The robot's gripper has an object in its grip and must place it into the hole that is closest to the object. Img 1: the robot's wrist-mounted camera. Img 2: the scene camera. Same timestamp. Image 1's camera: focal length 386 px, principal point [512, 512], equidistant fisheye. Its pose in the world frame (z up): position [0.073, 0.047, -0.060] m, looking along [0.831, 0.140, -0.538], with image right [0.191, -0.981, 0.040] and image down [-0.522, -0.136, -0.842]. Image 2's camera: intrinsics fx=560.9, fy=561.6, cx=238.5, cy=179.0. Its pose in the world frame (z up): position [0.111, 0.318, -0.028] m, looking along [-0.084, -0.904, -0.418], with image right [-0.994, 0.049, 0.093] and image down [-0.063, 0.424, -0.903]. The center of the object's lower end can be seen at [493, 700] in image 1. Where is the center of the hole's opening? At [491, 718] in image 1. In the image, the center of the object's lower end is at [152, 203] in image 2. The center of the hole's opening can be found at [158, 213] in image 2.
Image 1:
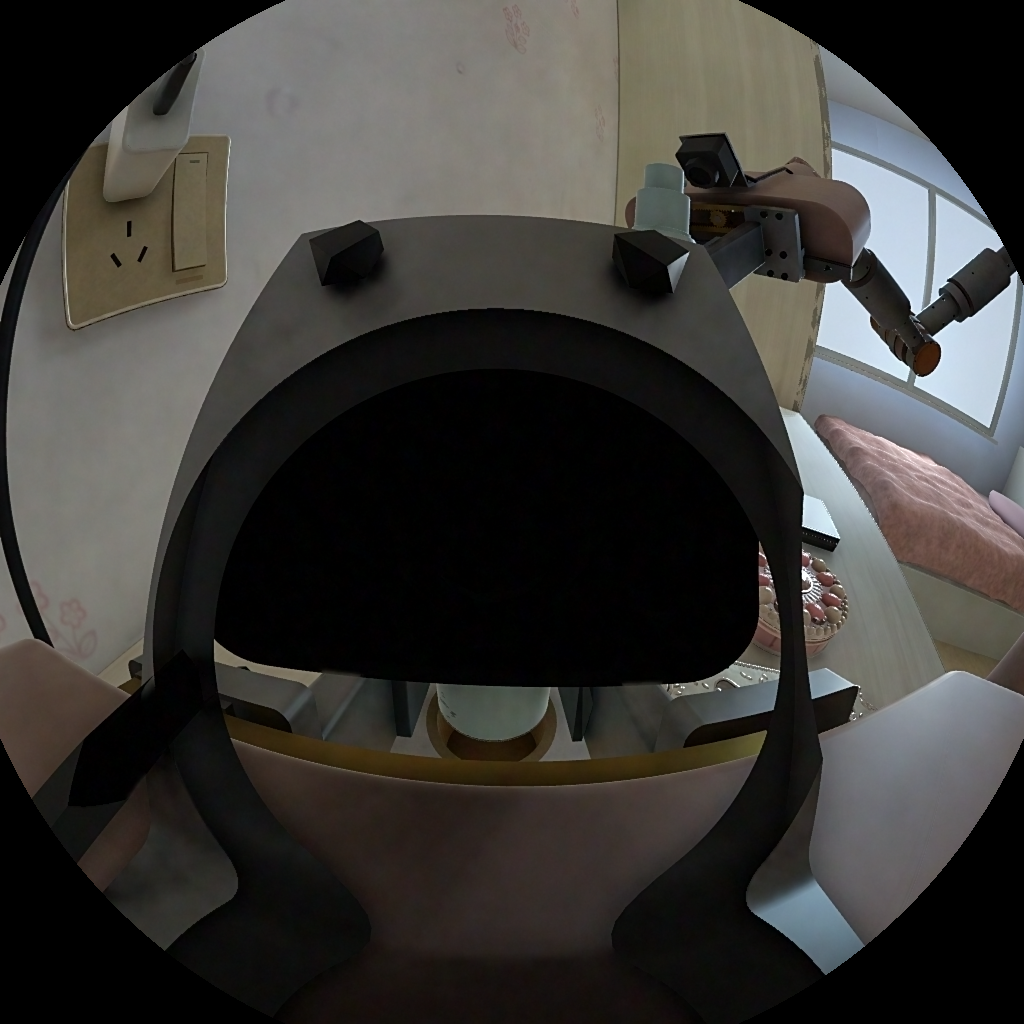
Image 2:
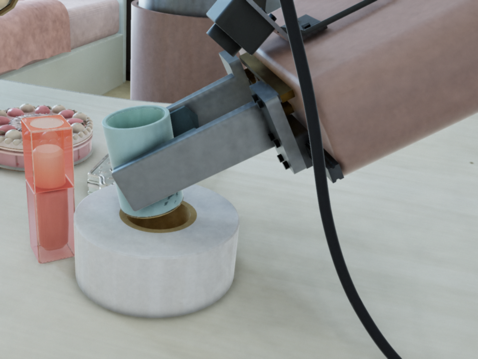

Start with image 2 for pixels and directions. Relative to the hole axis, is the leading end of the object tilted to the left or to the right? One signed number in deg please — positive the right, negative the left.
11

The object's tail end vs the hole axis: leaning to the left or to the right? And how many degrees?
11 deg left
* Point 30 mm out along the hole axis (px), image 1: [491, 664]
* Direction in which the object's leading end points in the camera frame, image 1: [-0.04, 0.93, 0.36]
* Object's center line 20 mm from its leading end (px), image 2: [145, 168]
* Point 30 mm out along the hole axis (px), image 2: [160, 160]
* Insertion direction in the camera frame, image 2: [-0.09, 0.90, 0.42]
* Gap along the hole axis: 6 mm
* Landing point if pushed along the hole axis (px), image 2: [152, 213]
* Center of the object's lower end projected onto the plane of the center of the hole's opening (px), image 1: [493, 709]
